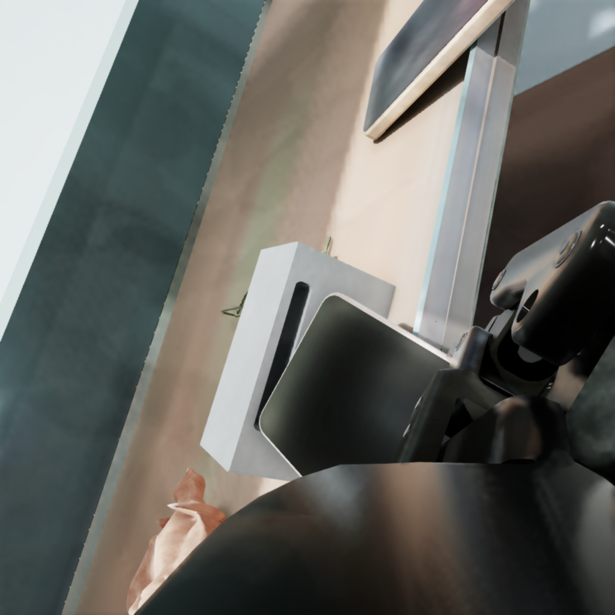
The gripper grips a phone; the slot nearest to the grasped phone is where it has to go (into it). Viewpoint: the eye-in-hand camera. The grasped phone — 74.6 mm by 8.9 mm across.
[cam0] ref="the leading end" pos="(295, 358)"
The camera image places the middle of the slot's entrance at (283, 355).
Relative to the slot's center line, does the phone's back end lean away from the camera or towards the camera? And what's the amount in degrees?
17° away
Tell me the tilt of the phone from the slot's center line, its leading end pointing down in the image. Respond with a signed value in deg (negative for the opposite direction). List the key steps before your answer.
Leading end at (295, 358)
50 mm back along its center line: (369, 419)
If it were straight, that would be at (358, 373)
The difference has a component of 43.6 px down in the image
At about 2.65 px/mm, that's 43.6 / 2.65 = 16.5 mm
Its back end leans asin(16.5 / 50) = 19° that way, so its leading end points up in the image
=> -19
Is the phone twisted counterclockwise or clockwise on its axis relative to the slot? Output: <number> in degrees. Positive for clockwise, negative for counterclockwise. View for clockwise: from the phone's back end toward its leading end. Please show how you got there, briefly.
Across its leading end, its midline runs from (261, 419) to (330, 295)
Matched to the slot, that would run from (263, 419) to (329, 294)
So it's rolled about 2° clockwise
=> 2
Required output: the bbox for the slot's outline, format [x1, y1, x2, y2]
[254, 281, 312, 432]
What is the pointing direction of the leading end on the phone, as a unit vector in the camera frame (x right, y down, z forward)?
[-0.60, -0.40, 0.69]
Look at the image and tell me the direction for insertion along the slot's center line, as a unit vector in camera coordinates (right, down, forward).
[-0.49, -0.02, 0.87]
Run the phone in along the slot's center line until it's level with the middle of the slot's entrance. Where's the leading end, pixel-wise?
(284, 355)
